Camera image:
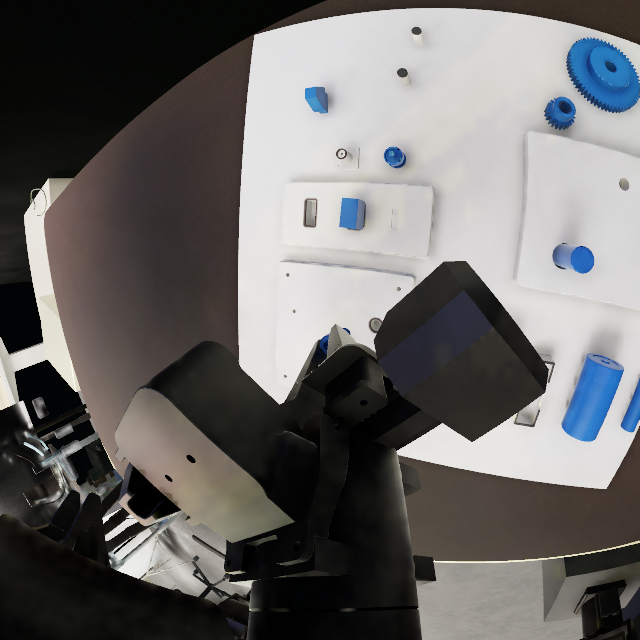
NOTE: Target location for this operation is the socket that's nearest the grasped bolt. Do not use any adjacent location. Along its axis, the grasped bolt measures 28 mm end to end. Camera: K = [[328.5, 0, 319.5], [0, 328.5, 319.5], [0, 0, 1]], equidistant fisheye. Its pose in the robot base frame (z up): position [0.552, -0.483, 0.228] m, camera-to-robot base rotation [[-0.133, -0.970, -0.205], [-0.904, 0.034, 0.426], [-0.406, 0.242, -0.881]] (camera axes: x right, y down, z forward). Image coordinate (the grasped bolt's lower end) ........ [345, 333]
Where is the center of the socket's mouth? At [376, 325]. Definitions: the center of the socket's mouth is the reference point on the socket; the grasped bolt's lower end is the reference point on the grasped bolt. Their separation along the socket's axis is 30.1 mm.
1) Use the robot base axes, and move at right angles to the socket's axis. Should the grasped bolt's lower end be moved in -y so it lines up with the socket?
yes

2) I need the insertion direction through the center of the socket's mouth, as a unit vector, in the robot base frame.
[0.00, 0.00, -1.00]

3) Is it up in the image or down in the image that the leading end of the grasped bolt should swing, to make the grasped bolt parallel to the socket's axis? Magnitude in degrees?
Unclear from this view: probably between 31 degrees up and 29 degrees down. I'd look again from closer, or from another side.

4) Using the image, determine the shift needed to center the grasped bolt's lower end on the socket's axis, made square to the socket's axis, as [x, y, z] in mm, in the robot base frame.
[-3.0, -13.7, 0.0]

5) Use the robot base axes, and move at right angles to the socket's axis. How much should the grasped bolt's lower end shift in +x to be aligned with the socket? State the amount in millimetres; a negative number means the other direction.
-3.0

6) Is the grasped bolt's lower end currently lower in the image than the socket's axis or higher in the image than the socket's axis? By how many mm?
higher, 1.0 mm

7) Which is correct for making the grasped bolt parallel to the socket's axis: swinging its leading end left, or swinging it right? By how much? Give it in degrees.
Hard to tell from this view: probably between 33 degrees left and 27 degrees right. A closer look or another angle would help.
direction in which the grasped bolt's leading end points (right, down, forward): [0.42, -0.22, 0.88]
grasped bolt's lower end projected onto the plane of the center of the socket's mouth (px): [358, 322]
